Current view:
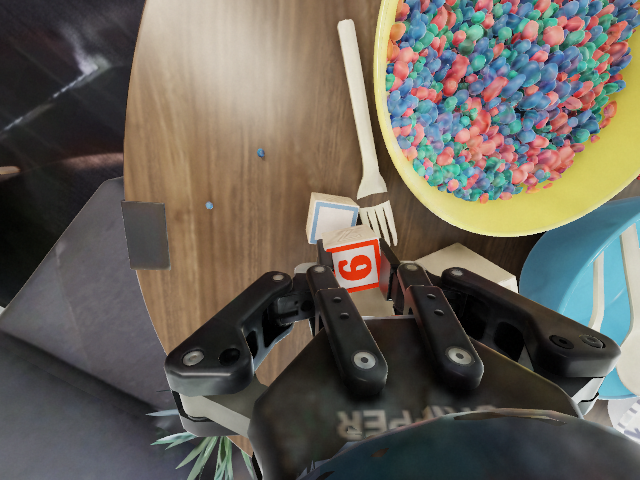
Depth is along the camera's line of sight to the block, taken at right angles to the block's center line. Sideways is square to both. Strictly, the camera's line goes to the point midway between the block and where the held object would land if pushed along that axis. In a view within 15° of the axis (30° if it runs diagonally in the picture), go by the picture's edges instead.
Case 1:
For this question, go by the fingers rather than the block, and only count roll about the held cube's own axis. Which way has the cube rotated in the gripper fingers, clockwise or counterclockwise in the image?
Counterclockwise

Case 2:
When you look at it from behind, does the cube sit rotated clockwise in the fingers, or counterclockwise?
counterclockwise

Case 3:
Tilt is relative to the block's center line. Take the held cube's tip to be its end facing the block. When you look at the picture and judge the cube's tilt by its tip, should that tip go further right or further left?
The tip should go further left.

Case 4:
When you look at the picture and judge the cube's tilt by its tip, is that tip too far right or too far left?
The tip is too far right.

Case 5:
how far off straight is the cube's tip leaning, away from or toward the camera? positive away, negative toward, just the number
+4°

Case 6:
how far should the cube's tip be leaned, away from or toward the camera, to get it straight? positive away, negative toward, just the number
-4°

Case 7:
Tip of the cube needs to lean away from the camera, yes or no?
No

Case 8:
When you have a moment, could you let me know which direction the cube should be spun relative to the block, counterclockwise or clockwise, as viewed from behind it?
Clockwise

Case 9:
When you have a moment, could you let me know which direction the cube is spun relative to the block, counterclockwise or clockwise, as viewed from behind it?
Counterclockwise

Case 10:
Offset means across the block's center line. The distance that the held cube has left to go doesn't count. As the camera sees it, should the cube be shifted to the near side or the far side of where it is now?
the near side

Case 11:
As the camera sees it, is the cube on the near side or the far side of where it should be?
the far side

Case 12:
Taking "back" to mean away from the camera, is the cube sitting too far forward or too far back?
too far back
